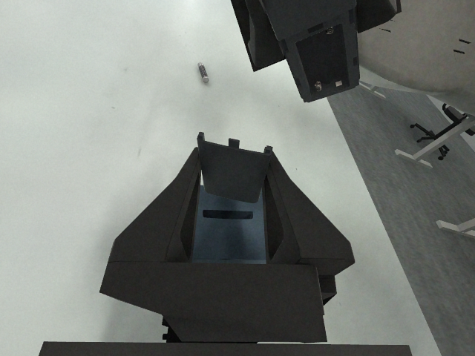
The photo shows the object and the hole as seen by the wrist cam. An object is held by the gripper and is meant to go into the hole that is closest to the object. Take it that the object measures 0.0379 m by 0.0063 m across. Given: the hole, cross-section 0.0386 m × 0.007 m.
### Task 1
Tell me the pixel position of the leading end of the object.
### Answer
(231, 195)

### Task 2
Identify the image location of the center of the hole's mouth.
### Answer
(228, 214)

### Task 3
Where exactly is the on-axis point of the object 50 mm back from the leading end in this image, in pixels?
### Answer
(233, 153)

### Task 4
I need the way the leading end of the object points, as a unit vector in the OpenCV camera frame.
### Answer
[-0.05, 0.51, 0.86]

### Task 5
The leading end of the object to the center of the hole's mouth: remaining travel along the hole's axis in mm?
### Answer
23.4 mm

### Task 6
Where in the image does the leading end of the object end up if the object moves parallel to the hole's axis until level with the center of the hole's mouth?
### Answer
(228, 209)

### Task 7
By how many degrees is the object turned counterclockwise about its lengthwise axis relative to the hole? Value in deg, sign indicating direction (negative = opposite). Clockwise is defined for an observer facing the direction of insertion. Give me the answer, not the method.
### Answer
-13

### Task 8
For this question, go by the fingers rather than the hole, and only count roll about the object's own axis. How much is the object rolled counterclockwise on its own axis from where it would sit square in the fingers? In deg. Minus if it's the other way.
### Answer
-12

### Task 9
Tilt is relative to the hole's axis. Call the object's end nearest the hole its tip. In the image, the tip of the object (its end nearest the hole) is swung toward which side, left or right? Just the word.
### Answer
right

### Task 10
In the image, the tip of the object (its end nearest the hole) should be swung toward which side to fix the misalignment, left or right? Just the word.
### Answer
left

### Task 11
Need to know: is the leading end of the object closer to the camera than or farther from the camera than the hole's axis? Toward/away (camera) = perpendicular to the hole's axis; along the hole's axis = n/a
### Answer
Farther

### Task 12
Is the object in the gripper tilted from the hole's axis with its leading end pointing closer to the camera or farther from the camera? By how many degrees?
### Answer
Farther, 2°

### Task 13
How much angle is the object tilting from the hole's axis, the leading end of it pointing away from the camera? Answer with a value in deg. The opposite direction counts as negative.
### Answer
2

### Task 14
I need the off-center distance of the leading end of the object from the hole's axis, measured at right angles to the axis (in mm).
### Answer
4.0 mm
